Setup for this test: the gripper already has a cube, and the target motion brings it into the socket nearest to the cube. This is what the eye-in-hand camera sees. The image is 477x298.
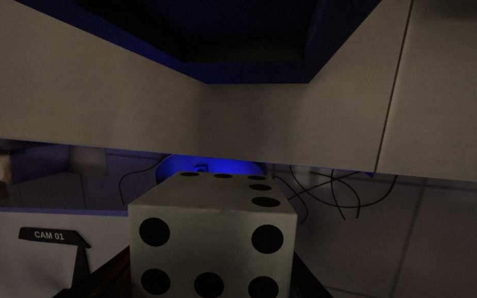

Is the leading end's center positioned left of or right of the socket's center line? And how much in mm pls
Left, 1 mm

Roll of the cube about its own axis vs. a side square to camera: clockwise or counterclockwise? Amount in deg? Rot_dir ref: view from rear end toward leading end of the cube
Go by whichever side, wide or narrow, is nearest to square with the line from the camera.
Counterclockwise, 5 deg

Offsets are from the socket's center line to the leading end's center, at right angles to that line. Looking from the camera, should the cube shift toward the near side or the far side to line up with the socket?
Near side

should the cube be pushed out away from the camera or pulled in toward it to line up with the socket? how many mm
pulled in toward the camera, 6 mm

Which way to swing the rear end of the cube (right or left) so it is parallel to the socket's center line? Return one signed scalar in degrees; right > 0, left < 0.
1

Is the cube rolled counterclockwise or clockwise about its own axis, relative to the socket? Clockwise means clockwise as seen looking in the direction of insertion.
Clockwise

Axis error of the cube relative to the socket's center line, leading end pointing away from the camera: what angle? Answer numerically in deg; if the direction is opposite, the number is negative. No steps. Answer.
4

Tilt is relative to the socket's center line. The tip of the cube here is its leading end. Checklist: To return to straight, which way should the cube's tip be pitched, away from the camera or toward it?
The tip should be pitched 4° toward the camera.
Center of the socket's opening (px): (223, 39)
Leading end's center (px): (219, 185)
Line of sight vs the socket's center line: 72 deg
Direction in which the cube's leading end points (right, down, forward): [0.04, -0.98, -0.17]
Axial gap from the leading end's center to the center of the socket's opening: 60 mm
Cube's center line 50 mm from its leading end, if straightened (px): (218, 272)
